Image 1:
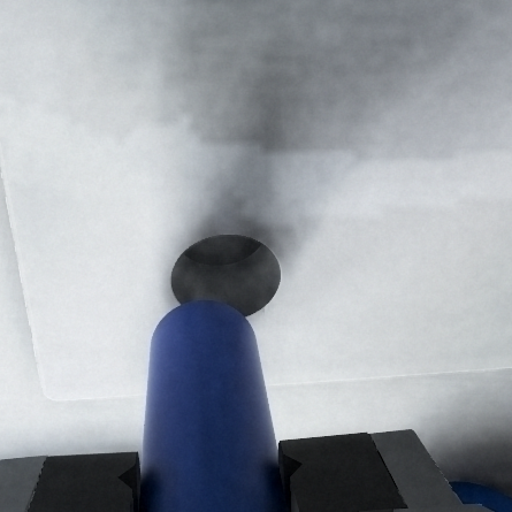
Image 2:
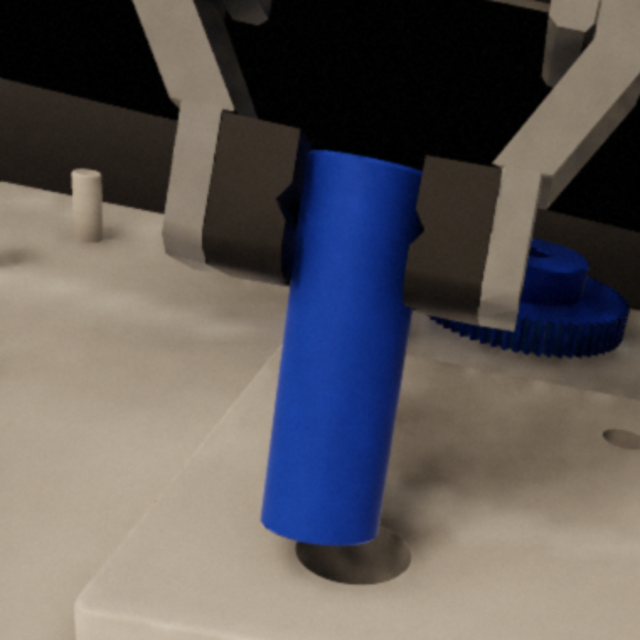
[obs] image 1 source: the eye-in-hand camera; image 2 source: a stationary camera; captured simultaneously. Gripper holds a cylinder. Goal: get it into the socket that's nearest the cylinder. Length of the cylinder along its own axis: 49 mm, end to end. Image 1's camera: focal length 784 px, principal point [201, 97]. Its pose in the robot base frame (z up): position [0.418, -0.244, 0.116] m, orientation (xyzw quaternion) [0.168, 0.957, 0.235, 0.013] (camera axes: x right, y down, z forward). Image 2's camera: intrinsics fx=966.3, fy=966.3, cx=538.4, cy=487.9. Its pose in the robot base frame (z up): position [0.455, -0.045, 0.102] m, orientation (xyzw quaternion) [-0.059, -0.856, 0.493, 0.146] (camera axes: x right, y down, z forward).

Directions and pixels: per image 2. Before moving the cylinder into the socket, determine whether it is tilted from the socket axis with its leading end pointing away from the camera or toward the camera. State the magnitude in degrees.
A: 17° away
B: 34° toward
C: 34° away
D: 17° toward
D

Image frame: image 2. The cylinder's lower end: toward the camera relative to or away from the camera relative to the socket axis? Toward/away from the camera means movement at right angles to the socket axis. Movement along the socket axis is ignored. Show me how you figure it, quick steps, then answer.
Image 2: leading end at [319, 529], socket at [354, 550]
Image 1: leading end at [203, 348], socket at [226, 279]
Let g be the gap along the axis, d the offset away from image 2's camera, and s the offset to the right in image 2
s ≈ -5.2 mm
In image 2 it looks 2.5 mm out along the axis: 0.83 g + 0.55 d + 0.01 s = 2.5
In image 1 it looks 9.7 mm out along the axis: 0.65 g - 0.76 d - 0.07 s = 9.7
Solving: g = 7.2 mm, d = -6.2 mm
Answer: Toward

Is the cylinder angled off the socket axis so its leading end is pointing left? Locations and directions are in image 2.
Yes
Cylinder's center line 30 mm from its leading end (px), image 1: [211, 480]
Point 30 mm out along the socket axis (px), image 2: [377, 364]
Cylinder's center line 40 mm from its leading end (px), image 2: [360, 236]
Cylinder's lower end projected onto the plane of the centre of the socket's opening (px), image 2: [315, 571]
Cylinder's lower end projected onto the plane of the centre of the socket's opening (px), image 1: [201, 315]

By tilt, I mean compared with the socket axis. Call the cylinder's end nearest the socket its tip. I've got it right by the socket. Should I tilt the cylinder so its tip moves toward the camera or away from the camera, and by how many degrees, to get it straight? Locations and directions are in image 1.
Tip toward the camera, 17°

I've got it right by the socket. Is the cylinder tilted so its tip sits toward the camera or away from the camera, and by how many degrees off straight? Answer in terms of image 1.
Tip away from the camera, 17°
